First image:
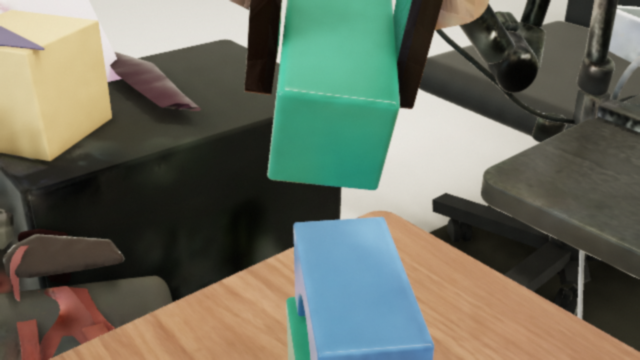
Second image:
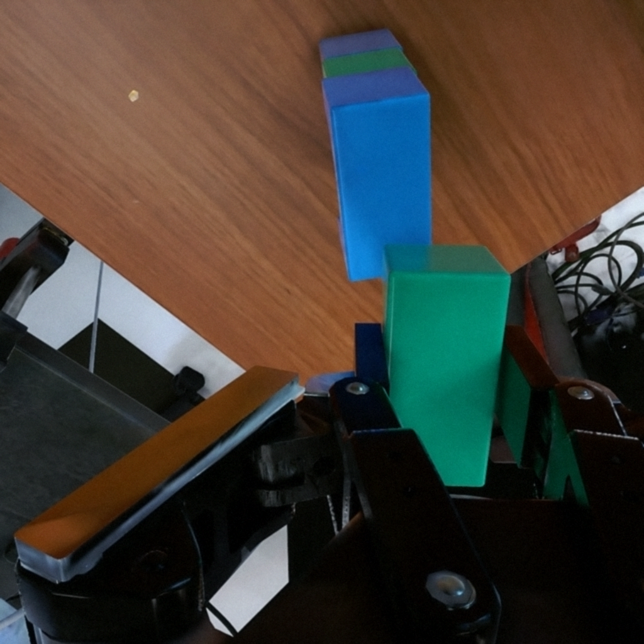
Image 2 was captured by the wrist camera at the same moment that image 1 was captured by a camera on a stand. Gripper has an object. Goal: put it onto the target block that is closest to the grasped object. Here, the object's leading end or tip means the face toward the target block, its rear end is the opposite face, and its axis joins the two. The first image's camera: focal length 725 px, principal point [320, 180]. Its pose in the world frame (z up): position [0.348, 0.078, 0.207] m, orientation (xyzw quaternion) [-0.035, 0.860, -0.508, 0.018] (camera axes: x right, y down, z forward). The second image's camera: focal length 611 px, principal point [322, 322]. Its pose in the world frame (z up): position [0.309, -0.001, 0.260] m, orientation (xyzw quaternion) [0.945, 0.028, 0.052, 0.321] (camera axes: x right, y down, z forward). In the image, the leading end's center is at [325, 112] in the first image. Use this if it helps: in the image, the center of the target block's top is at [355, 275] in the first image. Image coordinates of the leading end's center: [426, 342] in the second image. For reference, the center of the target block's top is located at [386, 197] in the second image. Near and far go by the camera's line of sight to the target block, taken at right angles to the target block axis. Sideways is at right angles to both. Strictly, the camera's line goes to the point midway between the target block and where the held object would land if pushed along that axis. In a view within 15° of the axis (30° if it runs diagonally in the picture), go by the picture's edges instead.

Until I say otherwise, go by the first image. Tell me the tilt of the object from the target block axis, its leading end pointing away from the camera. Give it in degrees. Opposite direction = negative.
17
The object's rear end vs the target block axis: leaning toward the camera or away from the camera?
Toward
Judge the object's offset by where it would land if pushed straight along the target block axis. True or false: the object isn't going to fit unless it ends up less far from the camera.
True
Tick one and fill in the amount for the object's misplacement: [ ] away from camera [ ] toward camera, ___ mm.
Away from camera, 29.3 mm
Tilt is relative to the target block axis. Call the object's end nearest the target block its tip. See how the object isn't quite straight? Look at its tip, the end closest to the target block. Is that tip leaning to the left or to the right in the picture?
Left
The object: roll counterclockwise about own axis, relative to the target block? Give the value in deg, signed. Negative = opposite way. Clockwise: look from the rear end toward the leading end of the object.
-8
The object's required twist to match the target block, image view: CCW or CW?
CCW
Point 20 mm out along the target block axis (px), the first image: [357, 213]
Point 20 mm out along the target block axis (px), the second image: [397, 228]
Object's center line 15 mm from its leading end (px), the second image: [433, 363]
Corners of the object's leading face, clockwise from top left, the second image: [382, 242], [486, 244], [466, 431], [373, 428]
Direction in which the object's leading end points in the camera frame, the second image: [0.04, -0.36, 0.93]
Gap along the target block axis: 35.7 mm
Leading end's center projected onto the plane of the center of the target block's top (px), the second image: [404, 275]
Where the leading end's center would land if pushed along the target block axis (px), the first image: [324, 218]
